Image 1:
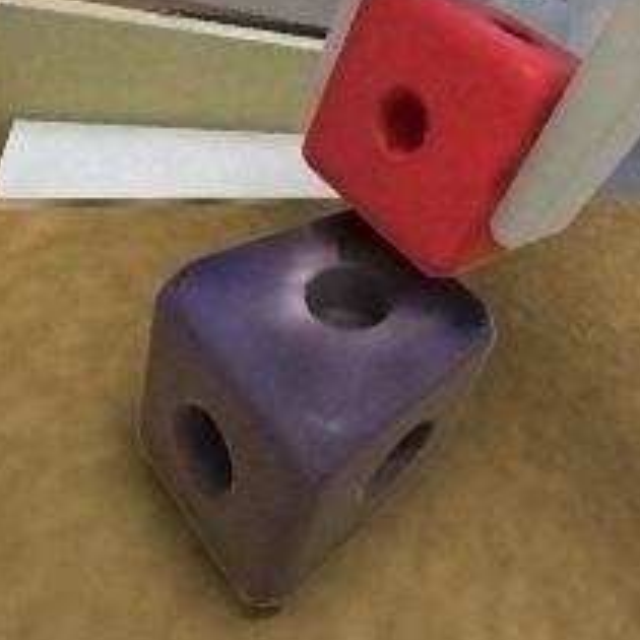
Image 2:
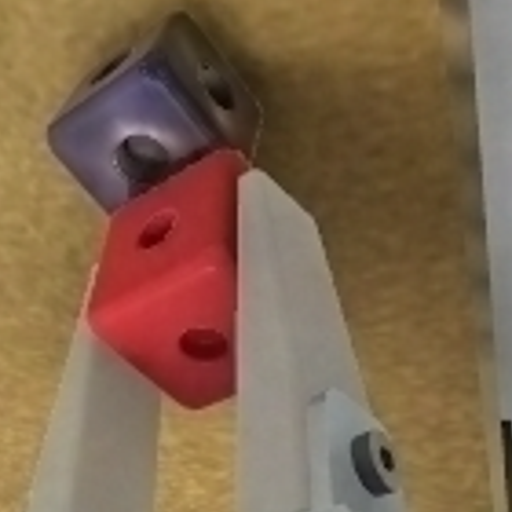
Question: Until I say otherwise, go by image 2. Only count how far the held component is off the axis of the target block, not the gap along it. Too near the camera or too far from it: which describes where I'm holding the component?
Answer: Too far from it.
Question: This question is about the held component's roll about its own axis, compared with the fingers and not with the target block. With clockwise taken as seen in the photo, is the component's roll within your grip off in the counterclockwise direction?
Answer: No
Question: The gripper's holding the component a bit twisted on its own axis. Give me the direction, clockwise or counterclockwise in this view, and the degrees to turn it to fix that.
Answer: Counterclockwise, 2.1°
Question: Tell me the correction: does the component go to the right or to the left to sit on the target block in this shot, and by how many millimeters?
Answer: To the left, 19.7 millimeters
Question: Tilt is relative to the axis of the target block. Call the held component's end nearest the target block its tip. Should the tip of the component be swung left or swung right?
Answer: It should be swung right.
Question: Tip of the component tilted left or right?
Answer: Left
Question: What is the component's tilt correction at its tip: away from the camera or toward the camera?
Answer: The tip needs 4.9° away from the camera.
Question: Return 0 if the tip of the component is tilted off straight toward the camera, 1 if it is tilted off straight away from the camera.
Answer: 0
